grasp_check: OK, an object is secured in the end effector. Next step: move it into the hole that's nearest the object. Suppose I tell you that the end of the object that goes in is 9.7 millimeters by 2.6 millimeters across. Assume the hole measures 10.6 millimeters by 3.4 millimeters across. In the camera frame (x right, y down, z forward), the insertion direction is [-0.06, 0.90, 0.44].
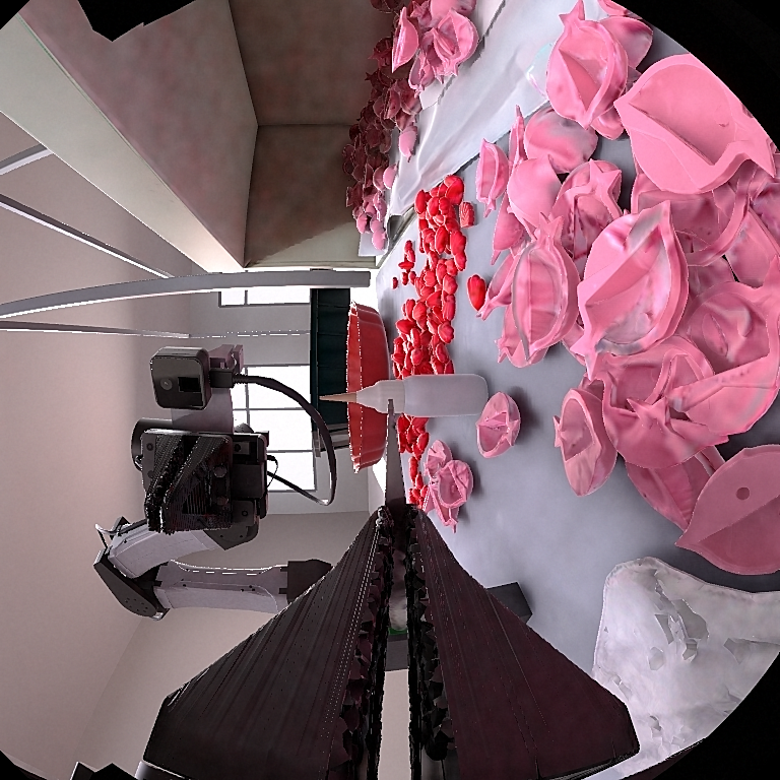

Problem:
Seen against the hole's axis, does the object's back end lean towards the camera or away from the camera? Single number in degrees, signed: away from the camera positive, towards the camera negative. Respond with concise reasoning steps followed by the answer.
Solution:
If it were straight, the object would be seen about 27° from end-on
It's seen about 22° from end-on
Its back end leans 27 - 22 = 5° towards the camera, so its leading end points away from the camera
=> -5

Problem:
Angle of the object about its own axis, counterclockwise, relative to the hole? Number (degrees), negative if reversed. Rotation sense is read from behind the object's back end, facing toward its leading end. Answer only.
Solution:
-9

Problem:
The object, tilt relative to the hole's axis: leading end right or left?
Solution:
right

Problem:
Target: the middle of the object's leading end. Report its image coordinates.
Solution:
[401, 628]

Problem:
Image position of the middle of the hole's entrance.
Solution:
[401, 629]

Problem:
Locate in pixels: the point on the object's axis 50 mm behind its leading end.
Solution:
[398, 574]

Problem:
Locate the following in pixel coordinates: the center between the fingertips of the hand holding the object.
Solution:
[399, 523]

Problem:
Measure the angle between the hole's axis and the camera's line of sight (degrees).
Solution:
27 degrees

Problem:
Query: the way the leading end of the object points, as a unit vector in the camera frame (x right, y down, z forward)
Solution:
[0.04, 0.86, 0.51]

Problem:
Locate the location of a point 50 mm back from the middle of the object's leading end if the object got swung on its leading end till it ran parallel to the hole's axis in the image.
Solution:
[414, 564]

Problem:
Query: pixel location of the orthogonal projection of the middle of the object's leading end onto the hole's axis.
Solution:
[401, 628]

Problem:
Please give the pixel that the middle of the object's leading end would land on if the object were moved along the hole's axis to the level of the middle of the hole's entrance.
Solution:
[401, 629]

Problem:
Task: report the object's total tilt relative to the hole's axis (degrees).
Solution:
8 degrees
